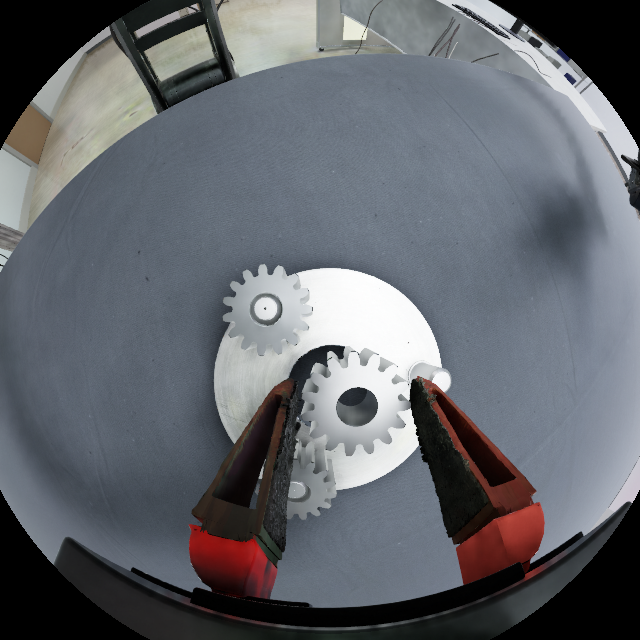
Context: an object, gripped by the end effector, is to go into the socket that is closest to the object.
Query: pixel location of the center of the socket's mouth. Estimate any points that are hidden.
(332, 390)
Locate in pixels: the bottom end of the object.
(351, 390)
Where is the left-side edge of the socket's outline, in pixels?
(286, 390)
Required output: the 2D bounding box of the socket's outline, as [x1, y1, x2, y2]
[287, 345, 376, 431]
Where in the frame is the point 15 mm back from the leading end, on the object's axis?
(354, 399)
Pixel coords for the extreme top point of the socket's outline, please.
(332, 345)
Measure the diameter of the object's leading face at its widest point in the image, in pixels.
89
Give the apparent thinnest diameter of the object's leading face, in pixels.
85
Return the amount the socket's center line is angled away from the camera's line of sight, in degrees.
14
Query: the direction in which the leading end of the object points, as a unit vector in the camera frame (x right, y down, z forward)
[0.03, 0.03, 1.00]
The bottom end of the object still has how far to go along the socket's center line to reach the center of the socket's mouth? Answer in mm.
Hard to tell when looking along the axis: probably 15 to 30 mm. A side view would help.
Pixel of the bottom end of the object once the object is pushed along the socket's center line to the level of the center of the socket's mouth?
(344, 381)
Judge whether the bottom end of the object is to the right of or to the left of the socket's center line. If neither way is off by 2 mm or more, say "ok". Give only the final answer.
right
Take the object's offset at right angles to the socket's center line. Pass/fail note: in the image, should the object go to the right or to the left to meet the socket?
To the left
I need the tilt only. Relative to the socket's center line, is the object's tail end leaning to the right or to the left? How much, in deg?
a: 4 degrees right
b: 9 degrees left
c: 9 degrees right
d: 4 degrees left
d
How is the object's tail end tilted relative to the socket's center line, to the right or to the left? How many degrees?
4 degrees left
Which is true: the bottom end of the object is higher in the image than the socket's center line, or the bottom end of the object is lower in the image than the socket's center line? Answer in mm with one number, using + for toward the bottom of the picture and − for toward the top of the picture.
-5
